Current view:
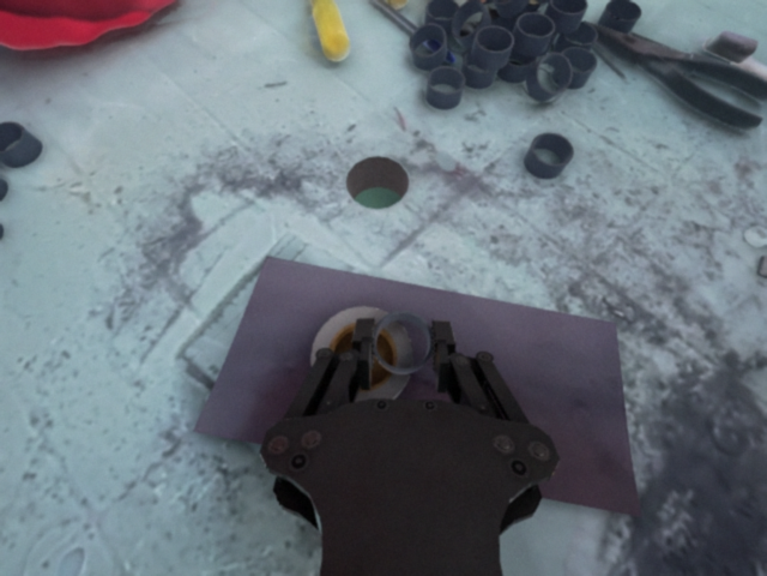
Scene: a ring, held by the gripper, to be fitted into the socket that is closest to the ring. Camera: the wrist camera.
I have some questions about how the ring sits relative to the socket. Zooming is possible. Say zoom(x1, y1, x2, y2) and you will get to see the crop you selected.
zoom(310, 290, 520, 500)
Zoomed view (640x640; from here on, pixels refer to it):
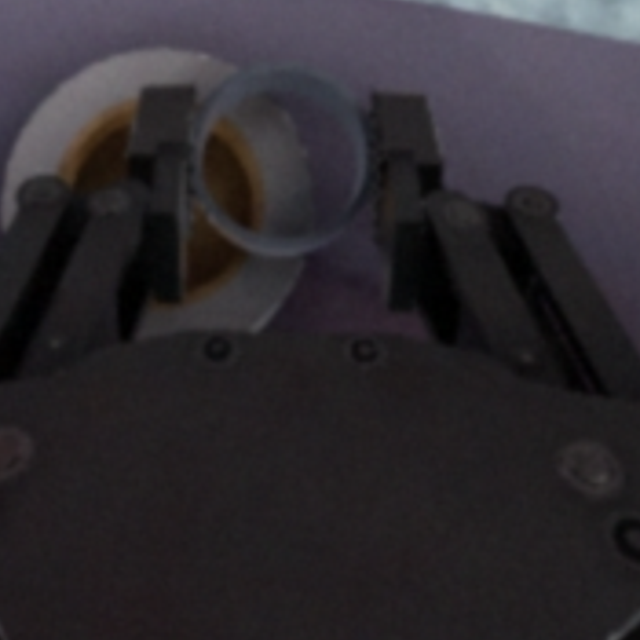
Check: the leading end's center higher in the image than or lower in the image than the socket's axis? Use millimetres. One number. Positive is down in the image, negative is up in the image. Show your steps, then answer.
Leading end at (279, 166), socket at (158, 198)
Gap along the axis ≈ 3.1 mm
Pushed straight in, it lands at (278, 170)
Its miss has a component of 28.6 px up in the image
Scale that way ≈ 5.85 px/mm
Offset = 28.6 / 5.85 = 4.9 mm
So: -4.9
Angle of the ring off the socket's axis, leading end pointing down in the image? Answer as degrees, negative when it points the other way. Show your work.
Leading end at (279, 166)
10 mm back along its center line: (281, 156)
If it were straight, that would be at (282, 154)
The difference has a component of 2.2 px down in the image
At about 6.19 px/mm, that's 2.2 / 6.19 = 0.4 mm
Its tail end leans asin(0.4 / 10) = 2° that way, so its leading end points up in the image
So: -2
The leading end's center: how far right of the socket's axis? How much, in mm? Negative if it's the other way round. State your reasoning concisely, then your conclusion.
Leading end at (279, 166), socket at (158, 198)
Gap along the axis ≈ 3.1 mm
Pushed straight in, it lands at (278, 170)
Its miss has a component of 120.1 px right
Scale that way ≈ 5.84 px/mm
Offset = 120.1 / 5.84 = 20.6 mm
So: +20.6
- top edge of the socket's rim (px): (160, 104)
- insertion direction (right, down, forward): [0.00, 0.35, 0.94]
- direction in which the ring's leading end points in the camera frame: [0.01, 0.31, 0.95]
